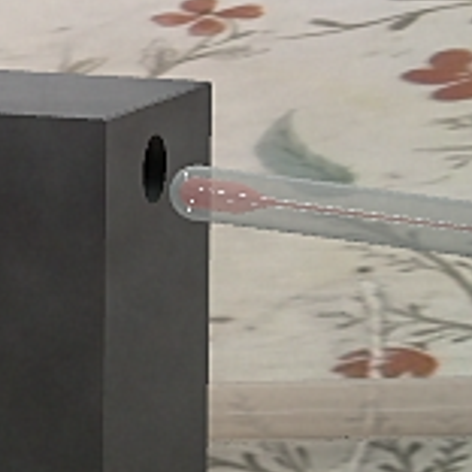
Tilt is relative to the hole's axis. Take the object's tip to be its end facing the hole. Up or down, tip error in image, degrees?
Up 4°

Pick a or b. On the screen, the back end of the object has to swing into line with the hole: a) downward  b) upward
b

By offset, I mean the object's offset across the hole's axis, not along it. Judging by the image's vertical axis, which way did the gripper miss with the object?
Down

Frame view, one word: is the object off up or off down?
down

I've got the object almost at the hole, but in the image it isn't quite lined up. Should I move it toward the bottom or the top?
top

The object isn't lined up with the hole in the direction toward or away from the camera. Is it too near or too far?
Too near

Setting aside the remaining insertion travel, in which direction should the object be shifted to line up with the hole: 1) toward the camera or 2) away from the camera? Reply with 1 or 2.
2

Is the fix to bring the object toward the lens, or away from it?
Away from the lens, 4.7 mm.
